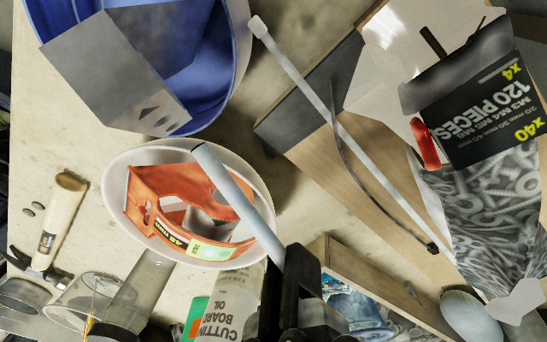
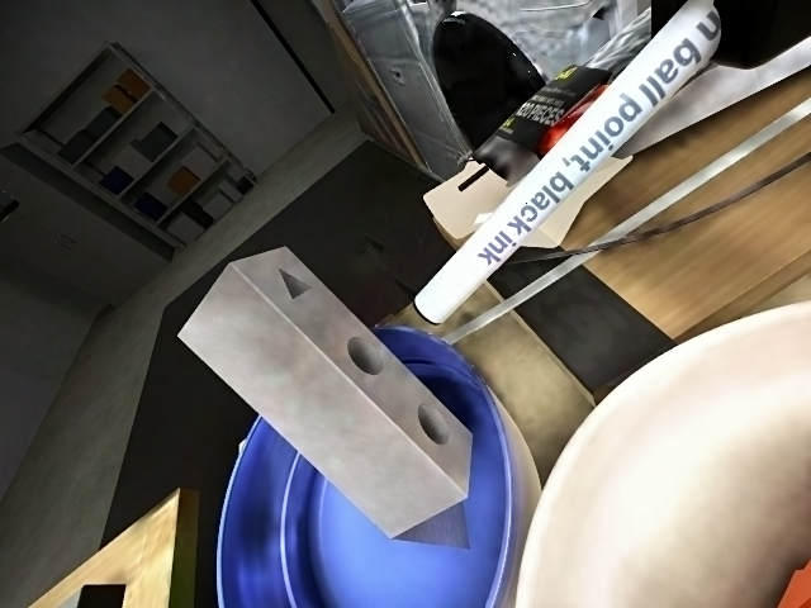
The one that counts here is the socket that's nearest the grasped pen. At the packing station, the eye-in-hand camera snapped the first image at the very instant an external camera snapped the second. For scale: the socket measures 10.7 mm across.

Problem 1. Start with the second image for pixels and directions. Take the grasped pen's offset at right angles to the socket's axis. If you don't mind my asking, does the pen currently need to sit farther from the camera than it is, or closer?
closer
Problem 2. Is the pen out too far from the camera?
Yes
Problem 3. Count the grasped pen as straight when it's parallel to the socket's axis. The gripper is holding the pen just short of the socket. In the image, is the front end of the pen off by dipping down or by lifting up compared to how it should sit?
down
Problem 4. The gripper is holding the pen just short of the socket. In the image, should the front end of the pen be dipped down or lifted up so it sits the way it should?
up
